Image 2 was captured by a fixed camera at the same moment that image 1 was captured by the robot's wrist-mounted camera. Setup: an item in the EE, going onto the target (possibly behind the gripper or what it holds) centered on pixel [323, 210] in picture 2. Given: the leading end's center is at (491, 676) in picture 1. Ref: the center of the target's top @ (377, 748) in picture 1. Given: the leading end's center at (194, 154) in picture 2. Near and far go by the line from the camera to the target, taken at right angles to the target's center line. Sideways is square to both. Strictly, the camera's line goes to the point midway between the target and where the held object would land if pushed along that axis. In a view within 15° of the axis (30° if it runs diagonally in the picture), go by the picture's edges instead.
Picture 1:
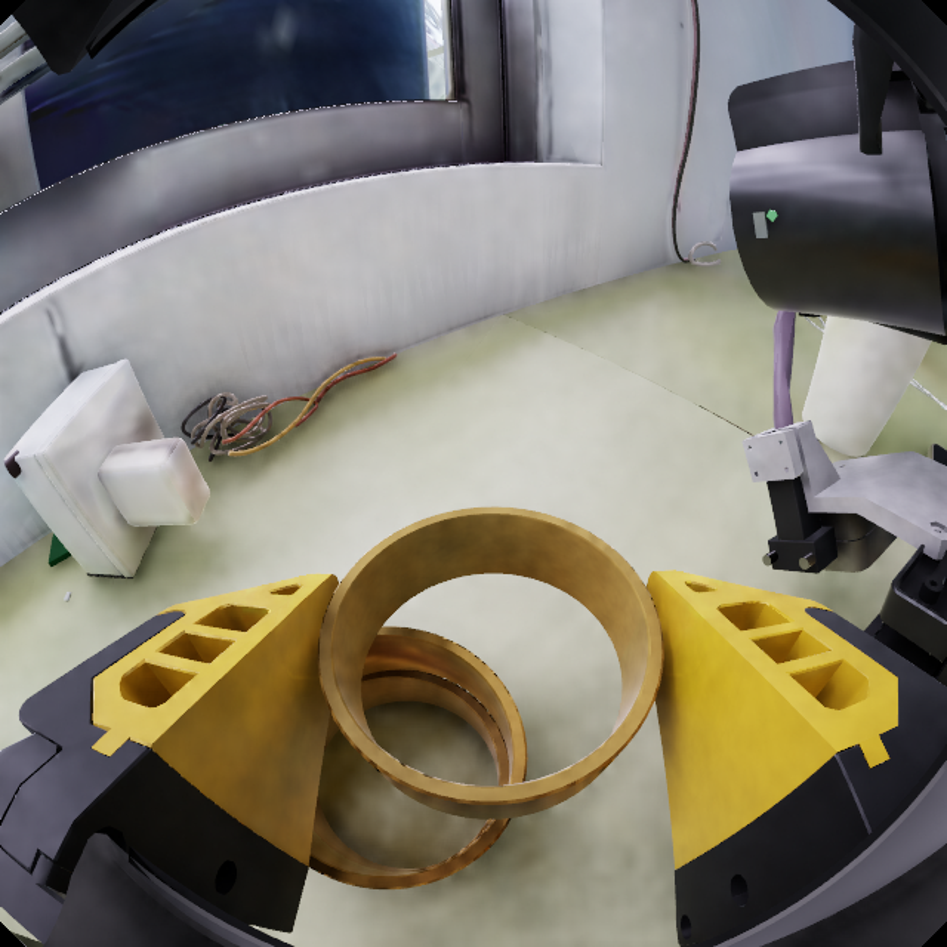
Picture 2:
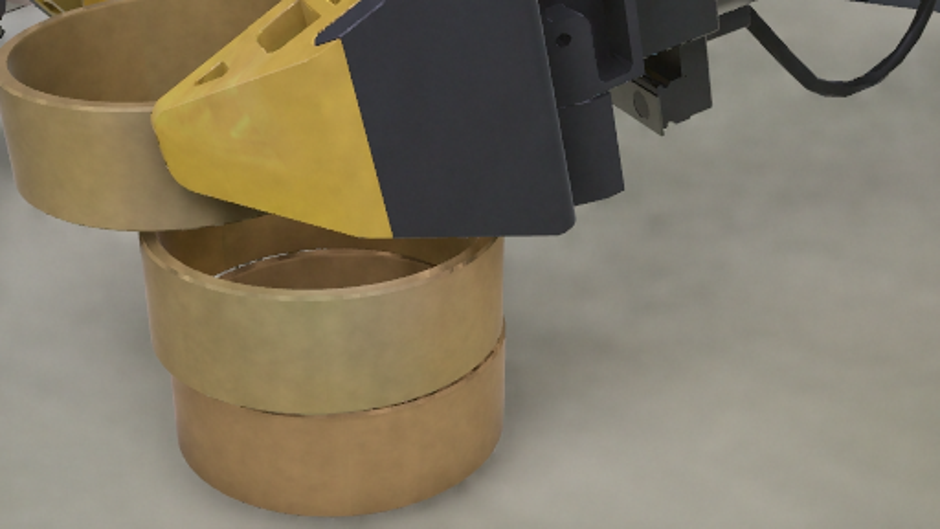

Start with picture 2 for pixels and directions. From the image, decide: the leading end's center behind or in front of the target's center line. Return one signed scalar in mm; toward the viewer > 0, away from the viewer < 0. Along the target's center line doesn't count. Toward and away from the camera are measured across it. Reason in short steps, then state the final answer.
Picture 2: leading end at (194, 154), target at (323, 210)
Picture 1: leading end at (491, 676), target at (377, 748)
Let g be the gap along the axis, d the offset away from picture 2's camera, and s the offset to the right in picture 2
s ≈ -23.9 mm
In picture 2 it looks 12.3 mm out along the axis: 0.91 g + 0.42 d + 0.02 s = 12.3
In picture 1 it looks -6.6 mm out along the axis: 0.31 g - 0.86 d - 0.41 s = -6.6
Solving: g = 4.5 mm, d = 20.7 mm
Final answer: -20.7
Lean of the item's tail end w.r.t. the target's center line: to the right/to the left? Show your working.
Leading end at (194, 154)
20 mm back along its center line: (180, 58)
If it were straight, that would be at (185, 57)
The difference has a component of 4.9 px to the left
At about 5.33 px/mm, that's 4.9 / 5.33 = 0.9 mm
Its tail end leans asin(0.9 / 20) = 3° that way, so its leading end points to the right
Final answer: Left
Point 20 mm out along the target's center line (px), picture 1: (355, 725)
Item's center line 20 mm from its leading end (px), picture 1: (490, 635)
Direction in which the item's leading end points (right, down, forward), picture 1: [0.04, 0.77, 0.64]
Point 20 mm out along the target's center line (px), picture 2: (318, 111)
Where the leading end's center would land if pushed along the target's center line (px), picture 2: (196, 175)
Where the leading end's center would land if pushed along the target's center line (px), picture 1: (491, 683)
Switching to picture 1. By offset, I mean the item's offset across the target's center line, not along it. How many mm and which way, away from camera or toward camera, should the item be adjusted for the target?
6.0 mm toward the camera.
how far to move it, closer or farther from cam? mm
closer, 6.0 mm
